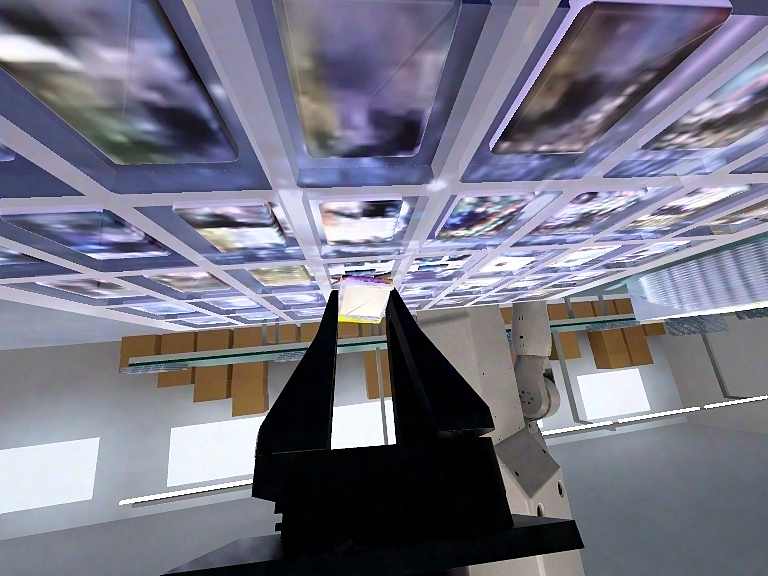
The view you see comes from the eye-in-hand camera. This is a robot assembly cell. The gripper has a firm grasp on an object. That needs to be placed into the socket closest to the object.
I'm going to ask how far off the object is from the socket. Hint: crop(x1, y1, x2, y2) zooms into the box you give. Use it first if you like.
crop(280, 220, 420, 360)
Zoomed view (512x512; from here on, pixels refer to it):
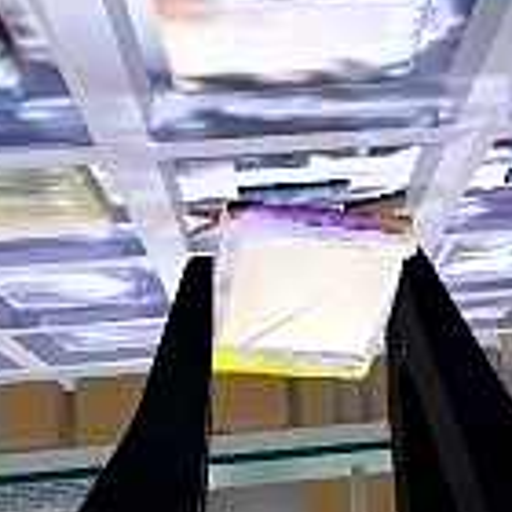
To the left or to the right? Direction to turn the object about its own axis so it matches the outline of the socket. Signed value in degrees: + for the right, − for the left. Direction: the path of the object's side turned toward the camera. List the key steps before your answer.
Across its leading end, its midline runs from x=209, y=274 to x=388, y=288
Matched to the socket, that would run from x=208, y=287 to x=390, y=276
So it's rolled about 12° to the right
Answer: -12
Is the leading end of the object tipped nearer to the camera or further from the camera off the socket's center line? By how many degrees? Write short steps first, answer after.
If it were straight, the object would be seen about 77° from end-on
It's seen about 49° from end-on
Its back end leans 77 - 49 = 28° nearer to the camera, so its leading end points further from the camera
Answer: Further, 28°
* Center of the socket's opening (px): x=300, y=204
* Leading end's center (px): x=300, y=281
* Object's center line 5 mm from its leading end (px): x=302, y=308
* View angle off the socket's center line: 73°
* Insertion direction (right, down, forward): [-0.10, -0.97, 0.24]
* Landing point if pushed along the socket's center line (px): x=294, y=208
